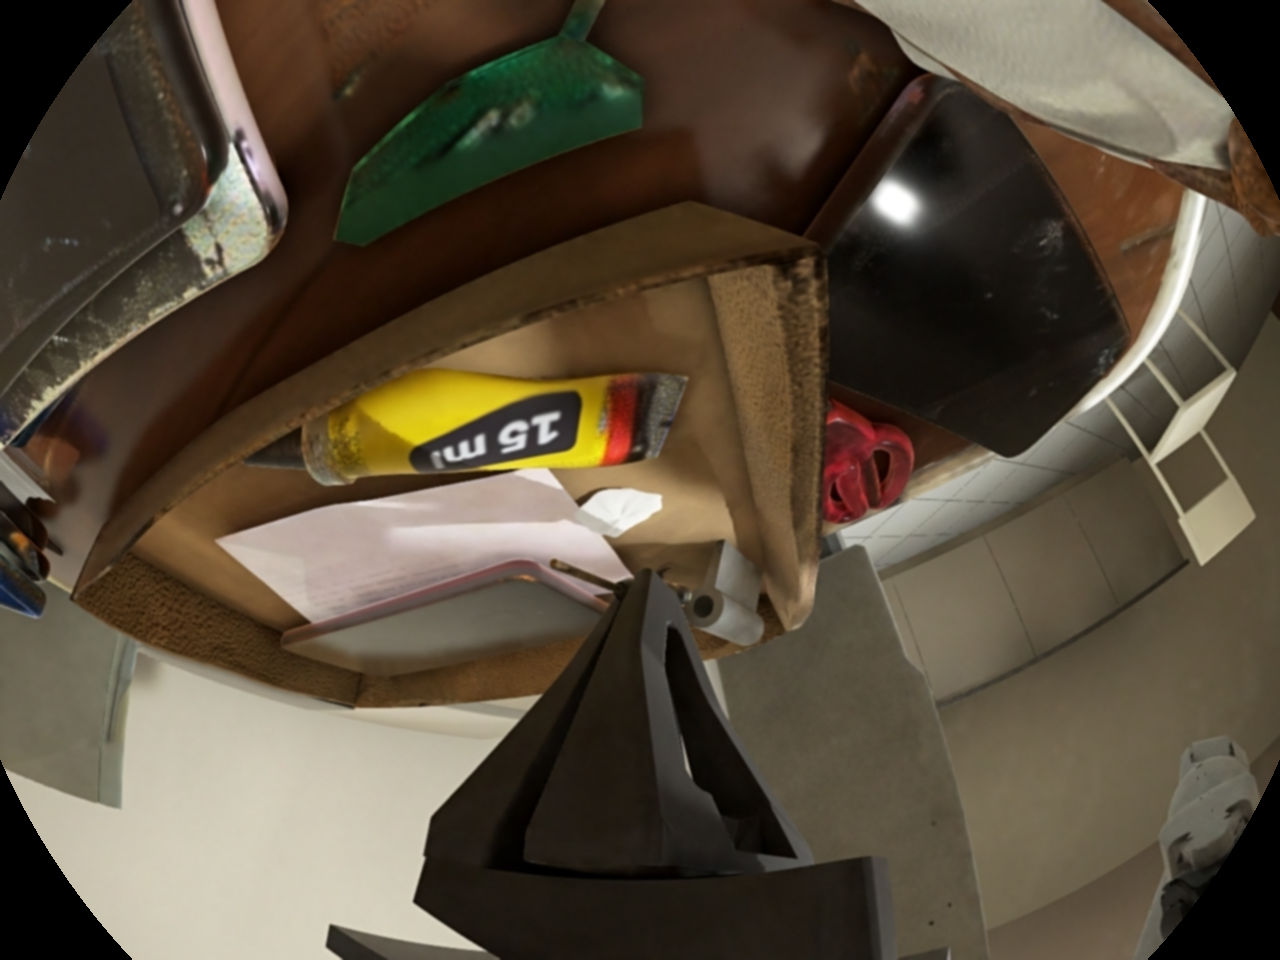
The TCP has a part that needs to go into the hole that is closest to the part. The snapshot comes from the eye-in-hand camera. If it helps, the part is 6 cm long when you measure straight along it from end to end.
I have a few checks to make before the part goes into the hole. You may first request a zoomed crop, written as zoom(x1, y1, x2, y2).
zoom(660, 550, 760, 650)
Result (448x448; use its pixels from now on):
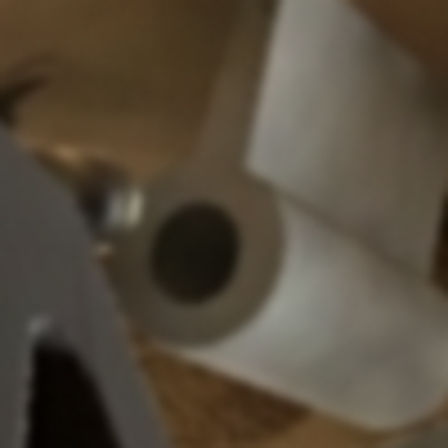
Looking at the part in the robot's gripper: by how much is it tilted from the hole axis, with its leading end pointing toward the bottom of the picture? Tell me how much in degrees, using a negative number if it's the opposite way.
-8
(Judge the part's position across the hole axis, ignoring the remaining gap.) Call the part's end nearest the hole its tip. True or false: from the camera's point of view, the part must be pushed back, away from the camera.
True
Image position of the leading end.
(98, 201)
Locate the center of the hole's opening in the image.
(194, 253)
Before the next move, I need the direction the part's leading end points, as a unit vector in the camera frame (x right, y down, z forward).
[0.49, 0.27, 0.83]
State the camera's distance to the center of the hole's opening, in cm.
16.2 cm
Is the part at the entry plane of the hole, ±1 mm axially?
No
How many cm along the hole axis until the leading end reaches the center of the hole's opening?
1.92 cm
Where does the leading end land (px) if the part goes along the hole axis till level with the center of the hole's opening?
(218, 262)
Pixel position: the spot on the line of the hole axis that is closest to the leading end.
(72, 191)
